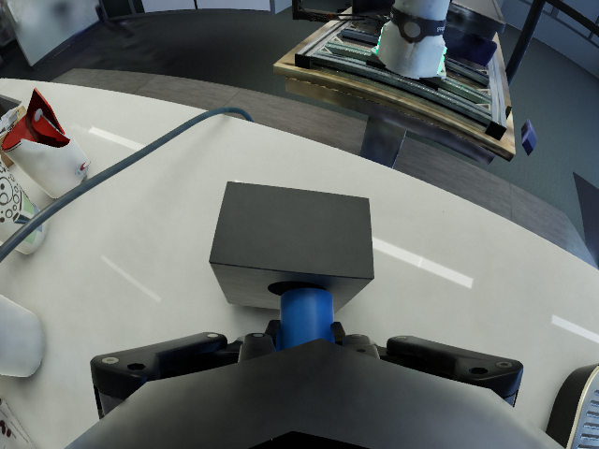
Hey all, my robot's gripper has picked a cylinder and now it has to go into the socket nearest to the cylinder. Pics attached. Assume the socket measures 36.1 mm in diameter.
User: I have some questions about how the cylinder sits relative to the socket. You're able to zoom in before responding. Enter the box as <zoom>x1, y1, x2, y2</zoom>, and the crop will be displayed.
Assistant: <zoom>230, 210, 390, 370</zoom>
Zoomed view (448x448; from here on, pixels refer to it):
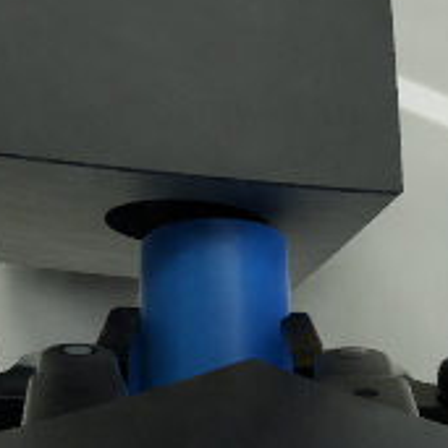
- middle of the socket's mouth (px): (186, 225)
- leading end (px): (213, 244)
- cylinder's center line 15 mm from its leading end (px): (214, 310)
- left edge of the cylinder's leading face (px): (140, 243)
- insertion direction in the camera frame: [0.06, -0.86, 0.50]
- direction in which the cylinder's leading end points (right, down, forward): [0.00, -0.81, 0.59]
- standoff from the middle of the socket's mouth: 4.5 mm
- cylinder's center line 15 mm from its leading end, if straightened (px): (209, 312)
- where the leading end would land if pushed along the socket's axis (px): (214, 224)
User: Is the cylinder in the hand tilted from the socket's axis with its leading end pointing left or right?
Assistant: left
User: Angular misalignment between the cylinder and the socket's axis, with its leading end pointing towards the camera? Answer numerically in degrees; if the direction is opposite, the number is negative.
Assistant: -6
